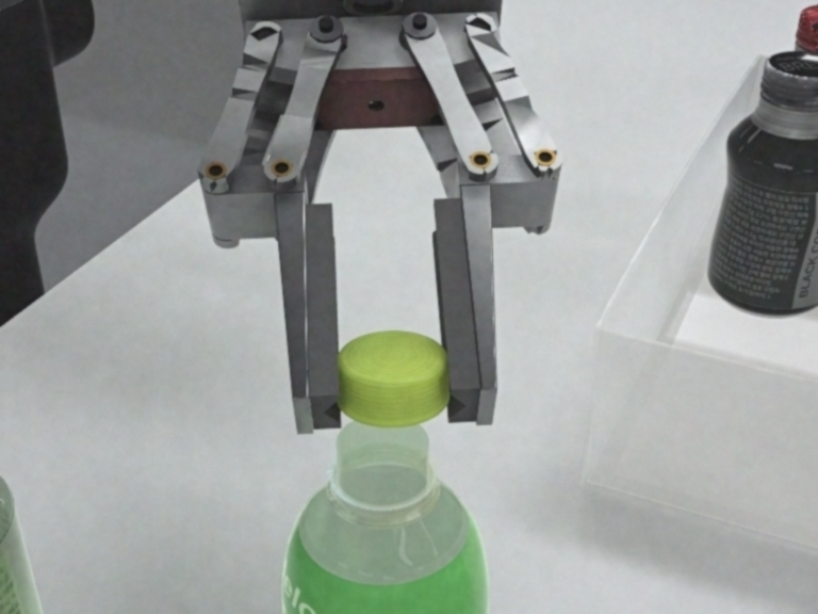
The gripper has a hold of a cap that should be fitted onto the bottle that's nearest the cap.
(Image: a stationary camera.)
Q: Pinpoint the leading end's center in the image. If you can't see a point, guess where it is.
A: (392,396)
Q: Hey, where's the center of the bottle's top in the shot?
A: (382,442)
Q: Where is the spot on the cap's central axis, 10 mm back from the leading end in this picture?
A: (392,364)
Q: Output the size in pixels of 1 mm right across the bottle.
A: 3.6
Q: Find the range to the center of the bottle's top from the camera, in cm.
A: 33.7 cm
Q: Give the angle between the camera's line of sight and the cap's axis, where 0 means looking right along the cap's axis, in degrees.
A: 58 degrees
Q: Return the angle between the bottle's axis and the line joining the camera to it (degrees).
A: 51 degrees
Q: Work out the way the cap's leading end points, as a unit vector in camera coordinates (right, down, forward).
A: [0.01, 0.89, 0.47]
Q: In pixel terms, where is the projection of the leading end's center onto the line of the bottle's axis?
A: (381,400)
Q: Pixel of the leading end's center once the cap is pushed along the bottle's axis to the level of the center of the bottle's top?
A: (393,438)
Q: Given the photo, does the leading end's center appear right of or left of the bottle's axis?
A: right
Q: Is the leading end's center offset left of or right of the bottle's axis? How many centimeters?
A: right, 0.3 cm
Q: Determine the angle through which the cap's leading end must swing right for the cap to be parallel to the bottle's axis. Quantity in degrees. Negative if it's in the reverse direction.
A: -1
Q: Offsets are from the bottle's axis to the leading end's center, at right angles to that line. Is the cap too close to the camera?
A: No.
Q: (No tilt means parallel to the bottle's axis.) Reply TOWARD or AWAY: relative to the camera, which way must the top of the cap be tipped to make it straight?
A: TOWARD
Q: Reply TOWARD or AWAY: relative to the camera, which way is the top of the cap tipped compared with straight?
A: AWAY
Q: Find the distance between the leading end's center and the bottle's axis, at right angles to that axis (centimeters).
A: 0.3 cm
